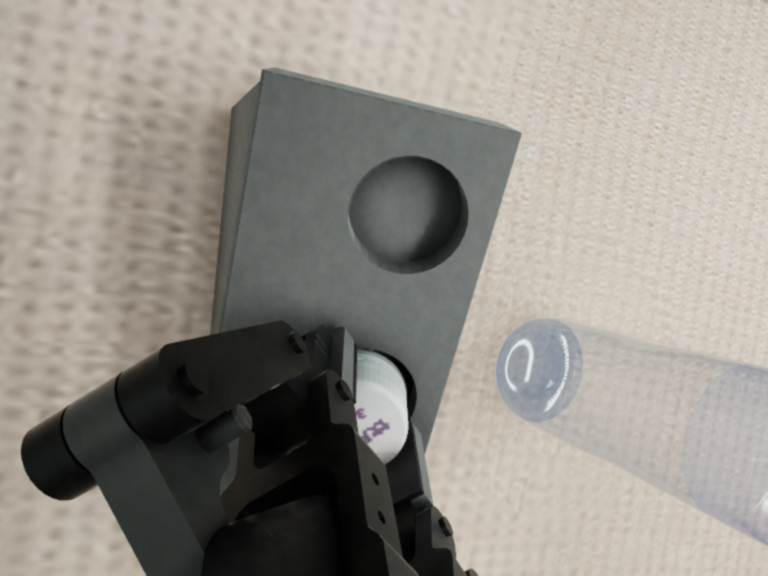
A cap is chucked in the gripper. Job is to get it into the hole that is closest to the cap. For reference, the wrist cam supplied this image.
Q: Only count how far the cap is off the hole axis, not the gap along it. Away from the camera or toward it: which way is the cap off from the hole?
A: toward
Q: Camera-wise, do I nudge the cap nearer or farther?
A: farther
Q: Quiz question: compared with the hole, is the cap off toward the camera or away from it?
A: Toward it
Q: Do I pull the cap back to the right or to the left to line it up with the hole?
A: right
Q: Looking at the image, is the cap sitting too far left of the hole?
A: Yes
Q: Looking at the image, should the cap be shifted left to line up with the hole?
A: No
